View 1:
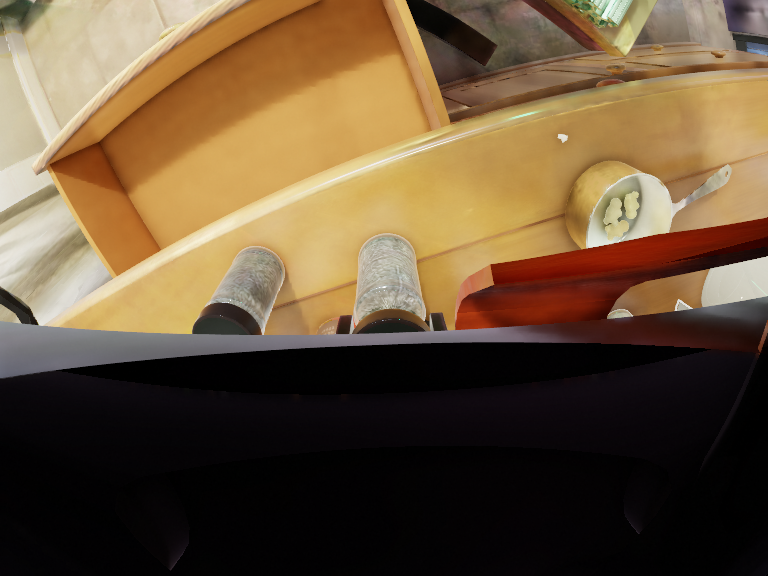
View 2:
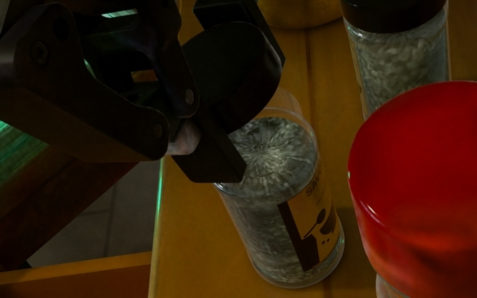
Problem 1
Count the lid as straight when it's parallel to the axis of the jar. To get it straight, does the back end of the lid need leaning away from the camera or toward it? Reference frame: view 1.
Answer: Away from the camera
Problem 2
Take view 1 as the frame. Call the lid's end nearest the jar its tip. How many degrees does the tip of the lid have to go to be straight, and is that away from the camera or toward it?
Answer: 14°, toward the camera
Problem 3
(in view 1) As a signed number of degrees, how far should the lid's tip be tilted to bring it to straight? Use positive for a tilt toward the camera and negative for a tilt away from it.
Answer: +14°
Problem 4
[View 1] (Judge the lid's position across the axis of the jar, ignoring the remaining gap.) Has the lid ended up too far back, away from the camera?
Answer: No
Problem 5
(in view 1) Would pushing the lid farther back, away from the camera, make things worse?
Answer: No
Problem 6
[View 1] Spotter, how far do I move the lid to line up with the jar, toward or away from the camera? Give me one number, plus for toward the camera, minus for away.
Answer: -4.7 mm
